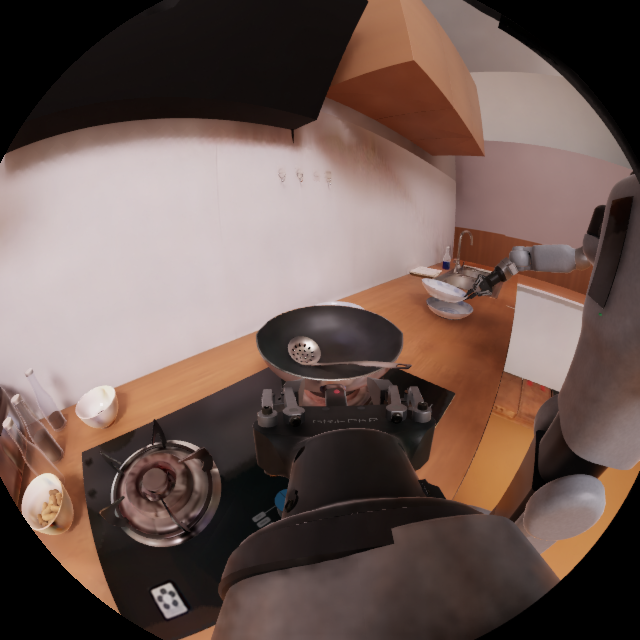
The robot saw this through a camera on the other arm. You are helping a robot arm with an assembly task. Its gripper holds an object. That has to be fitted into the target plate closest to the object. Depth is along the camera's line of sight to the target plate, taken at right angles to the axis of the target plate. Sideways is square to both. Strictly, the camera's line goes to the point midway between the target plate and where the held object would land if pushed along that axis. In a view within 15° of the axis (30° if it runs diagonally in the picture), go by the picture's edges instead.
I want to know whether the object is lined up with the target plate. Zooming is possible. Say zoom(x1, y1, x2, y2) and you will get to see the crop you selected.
zoom(390, 230, 500, 340)
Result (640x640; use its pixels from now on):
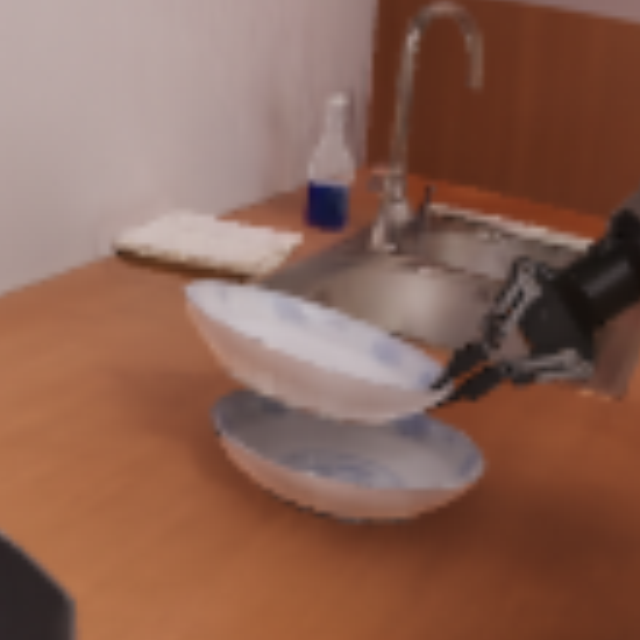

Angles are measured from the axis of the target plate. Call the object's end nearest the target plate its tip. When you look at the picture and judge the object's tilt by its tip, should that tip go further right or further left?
The tip should go further right.

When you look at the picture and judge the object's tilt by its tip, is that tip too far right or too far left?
The tip is too far left.

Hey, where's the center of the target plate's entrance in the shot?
(348, 432)

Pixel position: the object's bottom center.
(303, 387)

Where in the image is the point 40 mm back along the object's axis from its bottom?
(320, 334)

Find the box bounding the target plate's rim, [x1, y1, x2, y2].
[214, 385, 480, 487]

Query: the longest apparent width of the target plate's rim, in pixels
272 px

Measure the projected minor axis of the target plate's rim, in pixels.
88 px

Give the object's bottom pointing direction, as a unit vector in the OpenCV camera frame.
[-0.15, 0.89, 0.44]

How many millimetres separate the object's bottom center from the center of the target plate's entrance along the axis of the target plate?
Can't tell exactly at this size: probably 0 to 37 mm. A closer look would help.

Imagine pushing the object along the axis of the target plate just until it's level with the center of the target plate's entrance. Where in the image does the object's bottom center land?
(298, 420)
